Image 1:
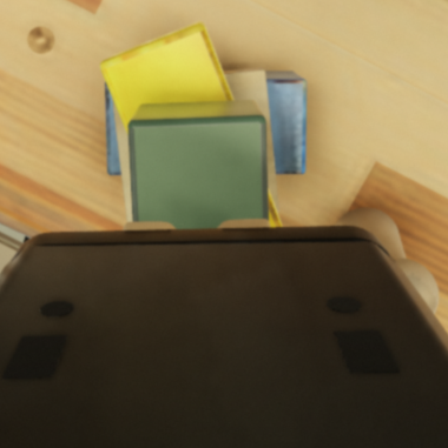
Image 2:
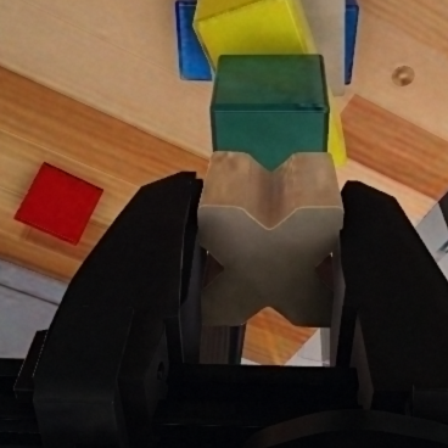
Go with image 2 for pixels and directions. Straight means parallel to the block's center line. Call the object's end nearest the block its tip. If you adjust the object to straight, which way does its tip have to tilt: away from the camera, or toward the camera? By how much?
Toward the camera, 13 degrees
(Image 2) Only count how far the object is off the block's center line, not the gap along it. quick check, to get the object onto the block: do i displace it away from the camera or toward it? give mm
away from the camera, 9.7 mm
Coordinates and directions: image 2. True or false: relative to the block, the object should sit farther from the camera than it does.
True
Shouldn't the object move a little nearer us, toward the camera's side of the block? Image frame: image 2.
No
